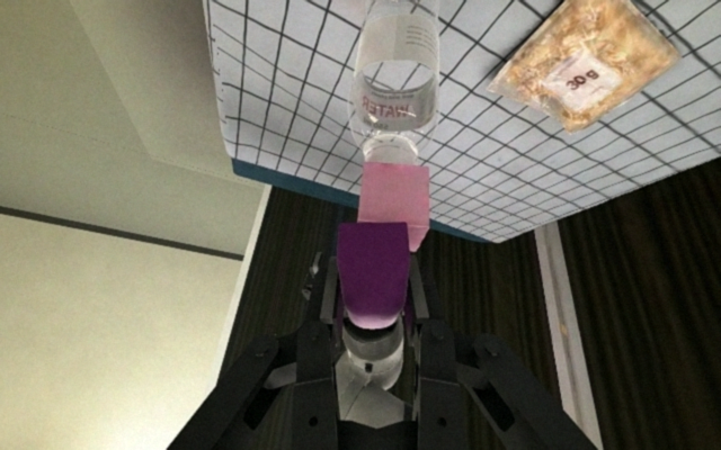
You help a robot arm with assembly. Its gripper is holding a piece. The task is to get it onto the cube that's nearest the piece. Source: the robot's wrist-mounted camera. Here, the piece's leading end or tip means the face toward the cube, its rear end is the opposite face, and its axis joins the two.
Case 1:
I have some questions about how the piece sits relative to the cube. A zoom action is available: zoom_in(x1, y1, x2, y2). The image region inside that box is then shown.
zoom_in(280, 190, 440, 350)
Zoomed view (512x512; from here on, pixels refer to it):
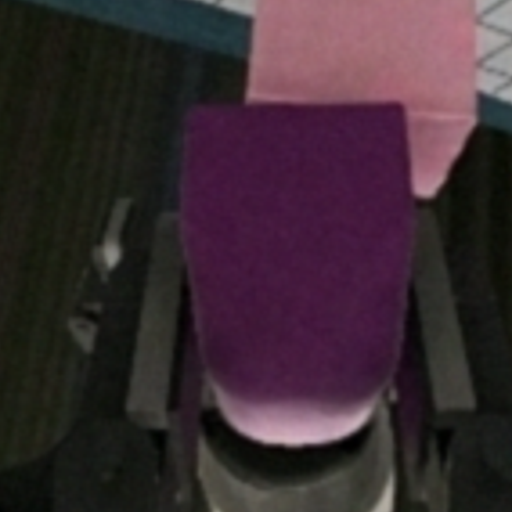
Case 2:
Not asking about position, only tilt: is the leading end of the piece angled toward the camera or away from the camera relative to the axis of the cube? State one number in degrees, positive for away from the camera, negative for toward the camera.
4
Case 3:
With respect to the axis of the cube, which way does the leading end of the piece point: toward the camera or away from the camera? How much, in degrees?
4° away
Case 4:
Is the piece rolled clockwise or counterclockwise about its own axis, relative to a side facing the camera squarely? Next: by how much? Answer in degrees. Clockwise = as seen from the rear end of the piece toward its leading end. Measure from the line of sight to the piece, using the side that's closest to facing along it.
1° clockwise
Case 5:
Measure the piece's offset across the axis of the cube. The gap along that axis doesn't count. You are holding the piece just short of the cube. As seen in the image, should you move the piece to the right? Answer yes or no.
Yes
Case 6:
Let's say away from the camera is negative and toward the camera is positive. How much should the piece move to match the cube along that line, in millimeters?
+8.1 mm
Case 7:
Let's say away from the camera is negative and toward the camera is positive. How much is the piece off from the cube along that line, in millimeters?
-8.1 mm
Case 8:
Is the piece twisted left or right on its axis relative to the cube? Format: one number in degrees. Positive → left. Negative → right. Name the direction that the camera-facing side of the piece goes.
1
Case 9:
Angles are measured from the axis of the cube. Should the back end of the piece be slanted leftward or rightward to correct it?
It should be slanted leftward.
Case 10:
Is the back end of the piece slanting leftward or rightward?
It slants rightward.
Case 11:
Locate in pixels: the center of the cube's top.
(349, 155)
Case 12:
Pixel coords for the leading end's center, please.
(295, 191)
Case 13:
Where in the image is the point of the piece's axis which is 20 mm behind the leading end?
(298, 308)
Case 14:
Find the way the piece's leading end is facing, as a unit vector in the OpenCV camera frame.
[0.00, -0.88, 0.48]
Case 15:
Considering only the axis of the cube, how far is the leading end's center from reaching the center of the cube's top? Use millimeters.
4.2 mm
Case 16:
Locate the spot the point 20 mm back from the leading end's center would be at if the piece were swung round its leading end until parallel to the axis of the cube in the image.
(284, 309)
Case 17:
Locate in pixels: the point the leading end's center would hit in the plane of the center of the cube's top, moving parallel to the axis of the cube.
(298, 168)
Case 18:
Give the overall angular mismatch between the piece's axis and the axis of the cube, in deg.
8
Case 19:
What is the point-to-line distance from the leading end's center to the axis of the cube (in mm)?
11.6
